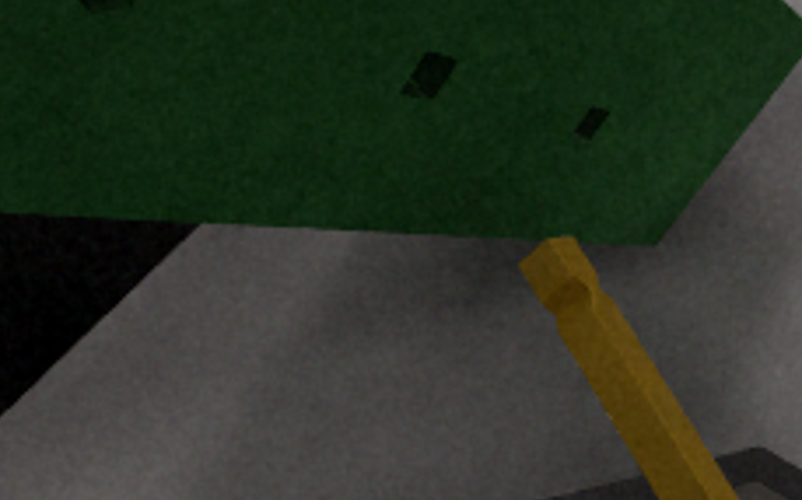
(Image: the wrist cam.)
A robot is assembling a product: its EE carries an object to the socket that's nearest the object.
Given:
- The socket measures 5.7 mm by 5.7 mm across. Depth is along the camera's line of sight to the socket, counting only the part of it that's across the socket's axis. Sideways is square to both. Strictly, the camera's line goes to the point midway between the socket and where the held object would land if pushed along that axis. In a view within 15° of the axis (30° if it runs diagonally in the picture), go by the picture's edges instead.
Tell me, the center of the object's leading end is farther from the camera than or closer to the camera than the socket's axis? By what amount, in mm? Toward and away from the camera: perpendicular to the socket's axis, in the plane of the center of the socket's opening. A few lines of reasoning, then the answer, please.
Leading end at (545, 249), socket at (429, 76)
Gap along the axis ≈ 21.0 mm
Pushed straight in, it lands at (424, 131)
Its miss has a component of 34.9 px farther from the camera
Scale that way ≈ 5.17 px/mm
Offset = 34.9 / 5.17 = 6.8 mm
Answer: 6.8 mm farther
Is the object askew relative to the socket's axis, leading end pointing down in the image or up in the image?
Up
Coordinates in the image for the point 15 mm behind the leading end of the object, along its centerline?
(620, 371)
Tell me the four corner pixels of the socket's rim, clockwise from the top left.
(427, 49), (459, 60), (431, 102), (398, 93)
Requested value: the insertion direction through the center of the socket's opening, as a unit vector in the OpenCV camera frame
[-0.68, -0.62, 0.39]
